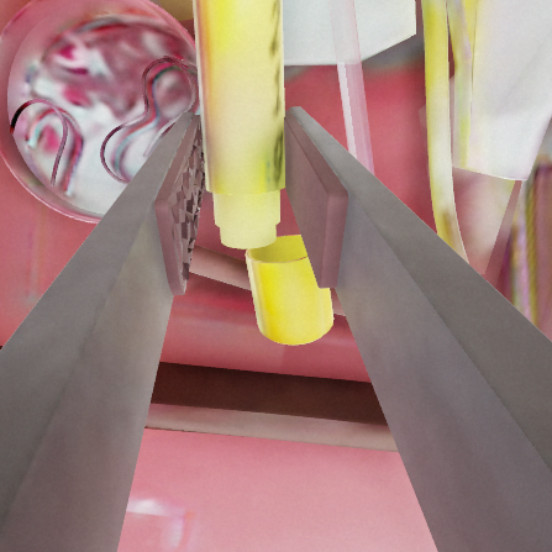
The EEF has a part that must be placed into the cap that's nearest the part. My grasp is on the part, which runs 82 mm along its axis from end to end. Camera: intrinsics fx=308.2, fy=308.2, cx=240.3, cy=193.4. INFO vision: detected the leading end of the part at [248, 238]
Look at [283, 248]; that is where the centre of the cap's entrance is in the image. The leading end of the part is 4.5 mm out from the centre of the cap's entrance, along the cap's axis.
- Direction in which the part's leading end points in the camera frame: [0.05, 0.98, 0.19]
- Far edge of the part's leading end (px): [248, 230]
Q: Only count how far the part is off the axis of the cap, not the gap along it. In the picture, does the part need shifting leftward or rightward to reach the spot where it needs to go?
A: It needs shifting rightward.
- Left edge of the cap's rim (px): [249, 253]
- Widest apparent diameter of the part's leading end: 55 px
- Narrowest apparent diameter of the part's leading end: 18 px
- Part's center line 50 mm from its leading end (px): [240, 69]
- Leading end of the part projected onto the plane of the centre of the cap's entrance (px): [250, 252]
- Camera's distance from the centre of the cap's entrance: 9.8 cm
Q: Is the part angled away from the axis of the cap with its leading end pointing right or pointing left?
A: Left
